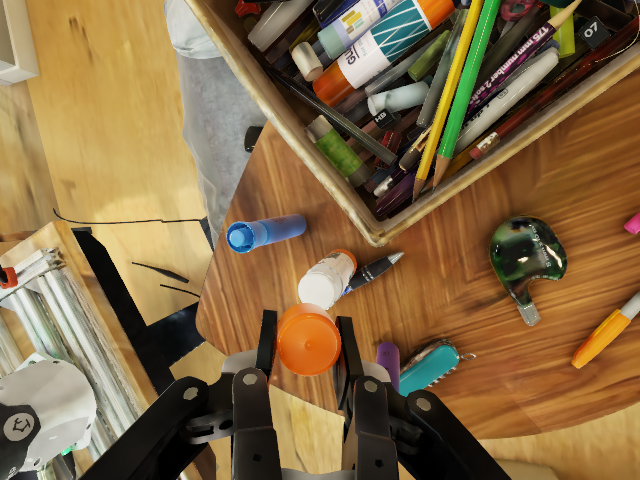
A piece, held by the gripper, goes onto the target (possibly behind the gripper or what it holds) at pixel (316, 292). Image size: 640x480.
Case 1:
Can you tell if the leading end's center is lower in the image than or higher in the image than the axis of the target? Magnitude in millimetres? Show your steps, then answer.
Leading end at [305, 330], target at [316, 292]
Gap along the axis ≈ 37.4 mm
Pushed straight on, it lands at [320, 307]
Its miss has a component of 14.2 px down in the image
Scale that way ≈ 1.62 px/mm
Offset = 14.2 / 1.62 = 8.8 mm
Final answer: lower, 8.8 mm

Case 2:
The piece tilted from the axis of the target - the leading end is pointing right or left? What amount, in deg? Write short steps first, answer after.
Leading end at [305, 330]
20 mm back along its center line: [310, 342]
If it were straight, that would be at [294, 347]
The difference has a component of 14.8 px right
At about 2.23 px/mm, that's 14.8 / 2.23 = 6.6 mm
Its tail end leans asin(6.6 / 20) = 19° that way, so its leading end points left
Final answer: left, 19 degrees

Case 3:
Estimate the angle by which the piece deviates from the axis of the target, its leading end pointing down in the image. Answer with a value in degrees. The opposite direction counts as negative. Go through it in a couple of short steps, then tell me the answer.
Leading end at [305, 330]
20 mm back along its center line: [310, 342]
If it were straight, that would be at [294, 347]
The difference has a component of 5.0 px up in the image
At about 2.2 px/mm, that's 5.0 / 2.2 = 2.3 mm
Its tail end leans asin(2.3 / 20) = 7° that way, so its leading end points down in the image
Final answer: +7

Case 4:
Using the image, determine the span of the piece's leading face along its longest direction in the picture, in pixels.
56 px

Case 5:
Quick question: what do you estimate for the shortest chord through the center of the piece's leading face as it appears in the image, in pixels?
54 px

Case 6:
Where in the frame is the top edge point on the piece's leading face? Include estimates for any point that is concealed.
[305, 302]

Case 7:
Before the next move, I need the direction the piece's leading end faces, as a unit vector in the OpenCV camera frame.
[-0.14, 0.00, 0.99]

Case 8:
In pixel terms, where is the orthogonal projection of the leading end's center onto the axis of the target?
[300, 312]
